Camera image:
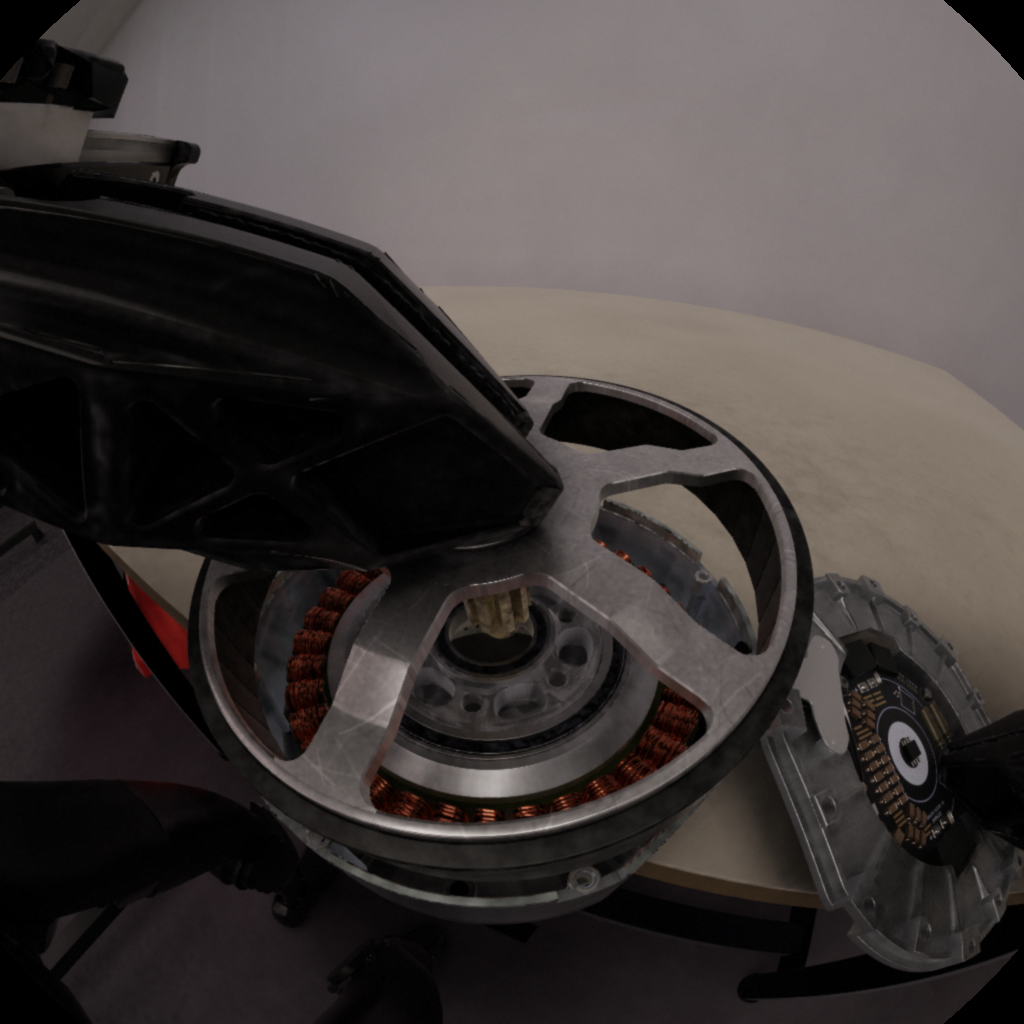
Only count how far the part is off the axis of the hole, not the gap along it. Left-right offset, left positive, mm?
-2 mm
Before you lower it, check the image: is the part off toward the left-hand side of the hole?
No
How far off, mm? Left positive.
-2 mm
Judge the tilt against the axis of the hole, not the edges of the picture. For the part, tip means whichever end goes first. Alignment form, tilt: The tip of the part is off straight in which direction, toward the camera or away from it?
The tip is off straight by 7° away from the camera.
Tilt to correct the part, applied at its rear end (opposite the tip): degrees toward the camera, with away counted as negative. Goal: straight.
-7°
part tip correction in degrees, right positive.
-6
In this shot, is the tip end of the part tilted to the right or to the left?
It's tilted to the right.
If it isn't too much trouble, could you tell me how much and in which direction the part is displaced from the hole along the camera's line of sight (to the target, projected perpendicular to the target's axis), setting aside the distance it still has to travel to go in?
1 mm toward the camera
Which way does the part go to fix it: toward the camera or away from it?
Away from the camera, 1 mm.
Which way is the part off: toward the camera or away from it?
Toward the camera, 1 mm.
